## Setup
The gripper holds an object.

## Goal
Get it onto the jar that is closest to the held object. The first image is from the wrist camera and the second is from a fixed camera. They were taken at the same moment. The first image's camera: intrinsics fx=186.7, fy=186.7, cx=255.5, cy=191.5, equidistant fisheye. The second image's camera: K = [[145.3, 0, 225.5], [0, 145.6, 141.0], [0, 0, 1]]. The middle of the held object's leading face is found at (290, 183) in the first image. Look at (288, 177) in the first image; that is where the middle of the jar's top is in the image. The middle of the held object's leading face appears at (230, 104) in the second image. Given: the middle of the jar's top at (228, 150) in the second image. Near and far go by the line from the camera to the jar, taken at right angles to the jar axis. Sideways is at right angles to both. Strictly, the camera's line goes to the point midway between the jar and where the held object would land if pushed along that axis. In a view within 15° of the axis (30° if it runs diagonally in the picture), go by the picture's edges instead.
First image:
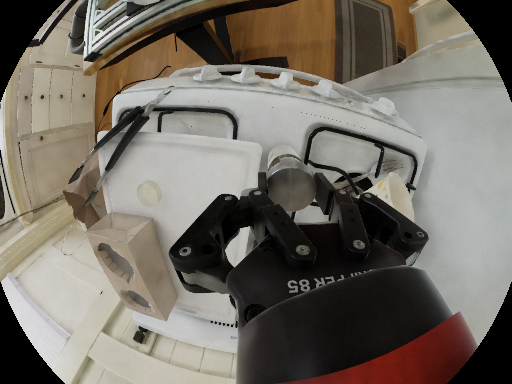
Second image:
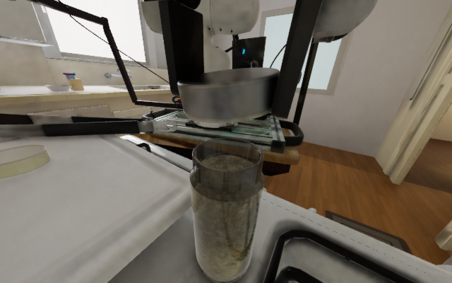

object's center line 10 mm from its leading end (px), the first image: (290, 189)
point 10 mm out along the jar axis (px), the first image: (289, 180)
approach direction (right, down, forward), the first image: [0.06, -0.38, 0.92]
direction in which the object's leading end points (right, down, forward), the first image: [0.13, -0.53, 0.84]
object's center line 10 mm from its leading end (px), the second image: (228, 83)
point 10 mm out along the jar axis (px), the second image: (228, 133)
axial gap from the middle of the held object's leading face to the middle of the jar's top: 24.5 mm
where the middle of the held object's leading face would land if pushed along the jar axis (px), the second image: (228, 148)
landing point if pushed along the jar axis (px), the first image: (287, 175)

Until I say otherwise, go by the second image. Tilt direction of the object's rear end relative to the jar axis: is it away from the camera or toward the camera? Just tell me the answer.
toward

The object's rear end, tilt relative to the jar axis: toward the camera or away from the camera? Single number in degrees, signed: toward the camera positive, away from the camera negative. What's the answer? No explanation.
7.5

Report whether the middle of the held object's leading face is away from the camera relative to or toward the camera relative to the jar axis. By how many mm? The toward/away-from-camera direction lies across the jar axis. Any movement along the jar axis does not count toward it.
away, 2.4 mm

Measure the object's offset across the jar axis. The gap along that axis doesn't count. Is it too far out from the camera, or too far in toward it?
Too far out from the camera, 2.4 mm.

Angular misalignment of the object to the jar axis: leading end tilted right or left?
right

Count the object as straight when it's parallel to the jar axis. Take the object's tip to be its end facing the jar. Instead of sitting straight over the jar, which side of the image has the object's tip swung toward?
Right

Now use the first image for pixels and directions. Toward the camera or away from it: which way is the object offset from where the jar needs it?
Toward
